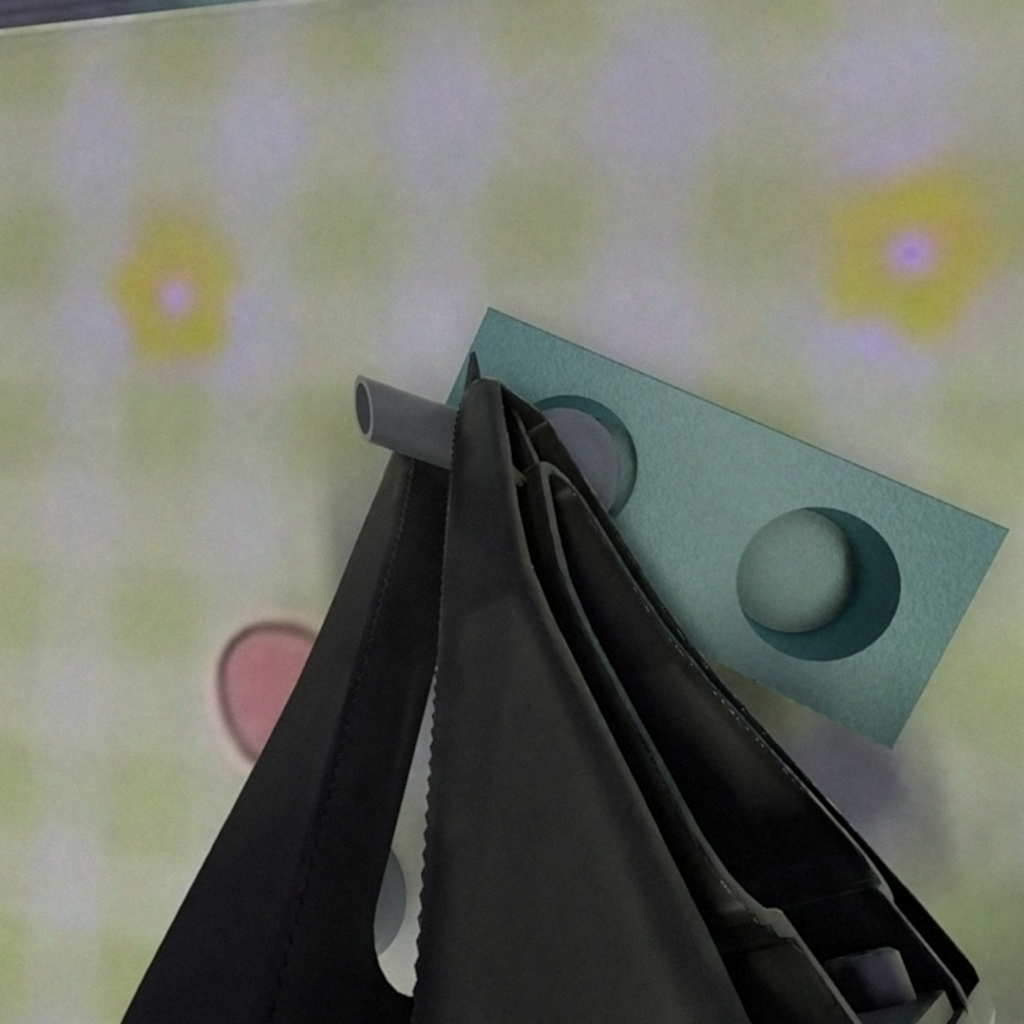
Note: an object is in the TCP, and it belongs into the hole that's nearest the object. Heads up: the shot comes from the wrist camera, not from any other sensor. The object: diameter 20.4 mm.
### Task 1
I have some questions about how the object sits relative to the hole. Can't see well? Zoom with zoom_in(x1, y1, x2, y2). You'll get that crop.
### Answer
zoom_in(280, 250, 690, 660)
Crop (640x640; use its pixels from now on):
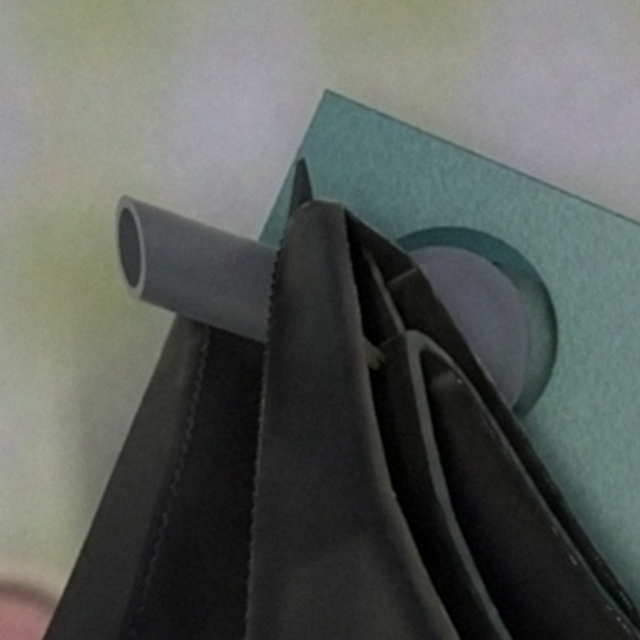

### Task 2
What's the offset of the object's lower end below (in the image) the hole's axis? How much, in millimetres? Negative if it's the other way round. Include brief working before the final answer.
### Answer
Leading end at (433, 350), hole at (444, 338)
Gap along the axis ≈ 6.4 mm
Pushed straight in, it lands at (444, 354)
Its miss has a component of 15.7 px down in the image
Scale that way ≈ 9.64 px/mm
Offset = 15.7 / 9.64 = 1.6 mm
So: 1.6

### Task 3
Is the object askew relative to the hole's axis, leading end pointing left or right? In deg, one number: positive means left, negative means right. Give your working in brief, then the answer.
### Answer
Leading end at (433, 350)
30 mm back along its center line: (263, 293)
If it were straight, that would be at (365, 329)
The difference has a component of 106.5 px left
At about 12.88 px/mm, that's 106.5 / 12.88 = 8.3 mm
Its tail end leans asin(8.3 / 30) = 16° that way, so its leading end points right
So: -16

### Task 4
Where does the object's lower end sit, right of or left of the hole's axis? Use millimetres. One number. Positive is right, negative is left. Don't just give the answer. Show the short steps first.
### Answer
Leading end at (433, 350), hole at (444, 338)
Gap along the axis ≈ 6.4 mm
Pushed straight in, it lands at (444, 354)
Its miss has a component of 0.7 px left
Scale that way ≈ 9.54 px/mm
Offset = 0.7 / 9.54 = 0.1 mm
So: -0.1

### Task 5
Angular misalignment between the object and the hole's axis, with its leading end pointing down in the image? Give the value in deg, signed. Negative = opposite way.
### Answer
6

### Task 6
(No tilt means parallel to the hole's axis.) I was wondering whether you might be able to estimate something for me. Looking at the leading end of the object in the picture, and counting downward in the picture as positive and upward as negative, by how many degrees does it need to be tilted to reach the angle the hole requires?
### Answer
-6°

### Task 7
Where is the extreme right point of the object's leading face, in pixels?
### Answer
(531, 344)

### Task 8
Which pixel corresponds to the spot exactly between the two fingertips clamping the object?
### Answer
(293, 285)

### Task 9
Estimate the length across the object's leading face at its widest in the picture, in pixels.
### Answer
207 px

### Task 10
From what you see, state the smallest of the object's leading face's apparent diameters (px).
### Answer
184 px

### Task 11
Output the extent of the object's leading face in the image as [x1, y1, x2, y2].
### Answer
[344, 248, 531, 454]

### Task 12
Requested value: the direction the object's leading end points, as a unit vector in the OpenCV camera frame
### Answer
[0.49, 0.10, 0.87]

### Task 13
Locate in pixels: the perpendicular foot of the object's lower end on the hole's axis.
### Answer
(434, 334)
